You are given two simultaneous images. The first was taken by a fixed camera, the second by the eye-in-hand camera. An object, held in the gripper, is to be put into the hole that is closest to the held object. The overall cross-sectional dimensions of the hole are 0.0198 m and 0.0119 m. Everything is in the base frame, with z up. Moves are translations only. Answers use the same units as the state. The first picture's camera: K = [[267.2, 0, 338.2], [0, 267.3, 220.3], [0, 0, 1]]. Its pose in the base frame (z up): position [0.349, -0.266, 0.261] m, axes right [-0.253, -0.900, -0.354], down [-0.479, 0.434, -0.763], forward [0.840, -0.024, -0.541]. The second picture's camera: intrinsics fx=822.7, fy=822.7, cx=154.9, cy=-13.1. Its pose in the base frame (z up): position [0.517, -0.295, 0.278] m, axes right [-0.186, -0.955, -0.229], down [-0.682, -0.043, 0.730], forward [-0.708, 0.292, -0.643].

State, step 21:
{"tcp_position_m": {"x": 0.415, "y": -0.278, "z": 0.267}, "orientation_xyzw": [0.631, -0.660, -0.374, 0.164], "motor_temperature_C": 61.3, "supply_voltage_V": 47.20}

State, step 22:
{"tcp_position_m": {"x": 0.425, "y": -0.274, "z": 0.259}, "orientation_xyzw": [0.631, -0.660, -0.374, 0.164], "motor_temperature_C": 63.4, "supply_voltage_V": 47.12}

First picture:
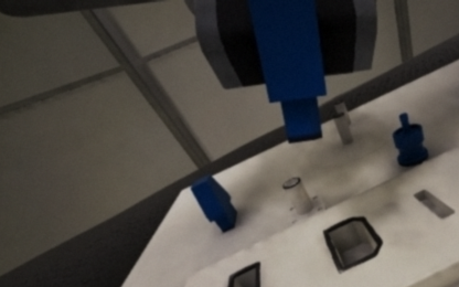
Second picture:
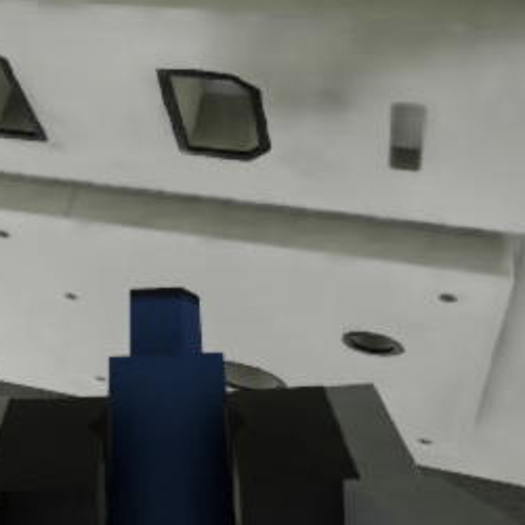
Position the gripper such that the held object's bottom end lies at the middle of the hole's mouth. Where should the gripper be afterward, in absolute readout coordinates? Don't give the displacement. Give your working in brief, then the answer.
Now at {"x": 0.425, "y": -0.274, "z": 0.259}
Move by {"x": -0.004, "y": 0.001, "z": -0.033}
x: 0.425 - 0.004 = 0.421
y: -0.274 + 0.001 = -0.273
z: 0.259 - 0.033 = 0.226
=> {"x": 0.421, "y": -0.273, "z": 0.226}
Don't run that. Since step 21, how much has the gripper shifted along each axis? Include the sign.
{"x": 0.010, "y": 0.004, "z": -0.008}
